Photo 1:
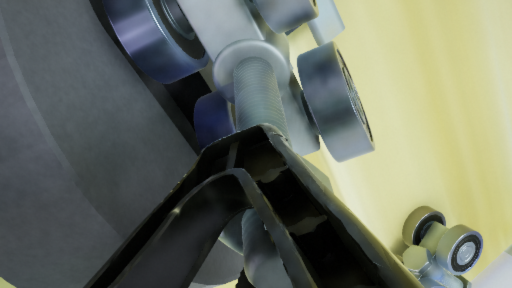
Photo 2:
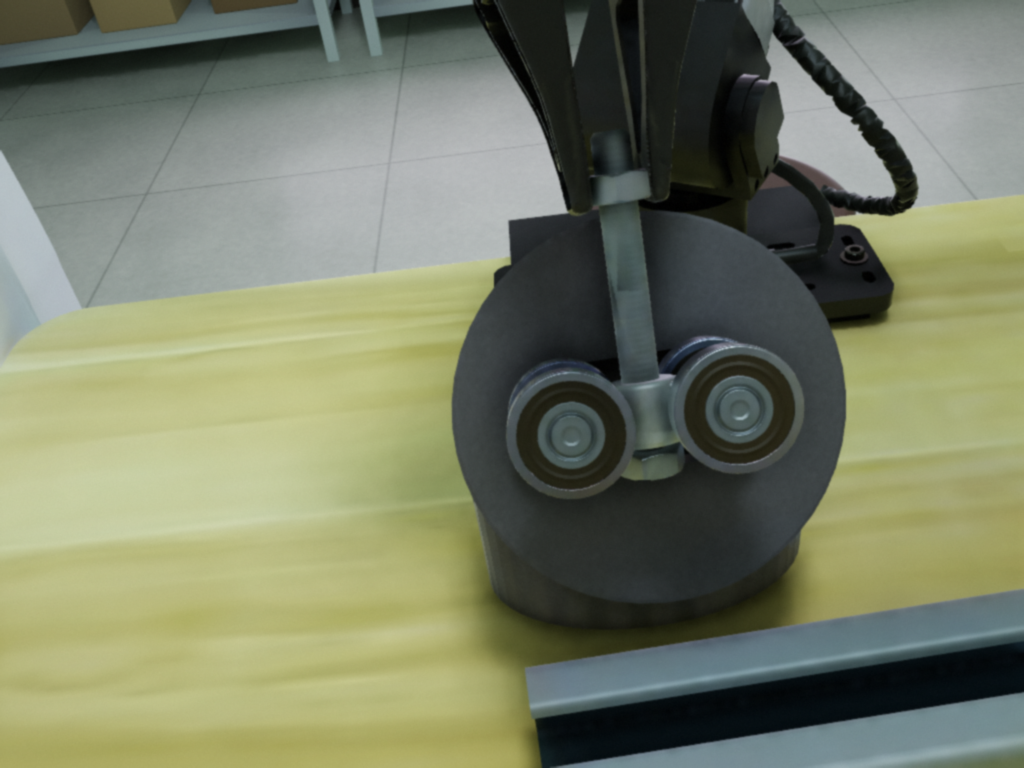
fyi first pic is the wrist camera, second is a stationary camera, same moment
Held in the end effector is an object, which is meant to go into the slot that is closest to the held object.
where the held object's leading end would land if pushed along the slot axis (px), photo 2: (634, 401)
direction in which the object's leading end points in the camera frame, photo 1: [-0.89, 0.34, 0.29]
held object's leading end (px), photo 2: (635, 402)
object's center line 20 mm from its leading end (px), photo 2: (643, 410)

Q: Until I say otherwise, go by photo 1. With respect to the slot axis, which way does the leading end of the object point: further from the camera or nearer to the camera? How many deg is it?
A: 1.1° nearer
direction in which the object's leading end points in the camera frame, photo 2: [0.01, -0.10, 0.99]
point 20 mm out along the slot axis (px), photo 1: (231, 49)
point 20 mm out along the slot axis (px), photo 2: (660, 418)
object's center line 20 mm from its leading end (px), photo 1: (242, 66)

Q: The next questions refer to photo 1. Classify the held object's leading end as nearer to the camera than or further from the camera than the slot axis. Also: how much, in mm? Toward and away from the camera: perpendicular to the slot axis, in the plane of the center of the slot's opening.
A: 1.9 mm nearer

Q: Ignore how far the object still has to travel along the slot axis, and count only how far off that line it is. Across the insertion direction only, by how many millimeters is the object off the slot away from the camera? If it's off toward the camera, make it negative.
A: -1.9 mm
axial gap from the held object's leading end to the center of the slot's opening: 1.3 mm

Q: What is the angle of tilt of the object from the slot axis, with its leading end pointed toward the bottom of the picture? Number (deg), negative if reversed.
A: -1.1
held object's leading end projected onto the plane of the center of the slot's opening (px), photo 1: (180, 93)
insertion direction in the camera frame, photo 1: [-0.88, 0.35, 0.31]
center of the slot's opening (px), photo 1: (174, 76)
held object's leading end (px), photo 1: (184, 91)
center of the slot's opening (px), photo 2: (649, 410)

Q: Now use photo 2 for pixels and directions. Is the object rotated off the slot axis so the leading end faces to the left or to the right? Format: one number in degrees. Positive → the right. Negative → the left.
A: 1.3

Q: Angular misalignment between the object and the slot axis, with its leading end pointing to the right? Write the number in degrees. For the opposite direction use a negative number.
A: 1.3
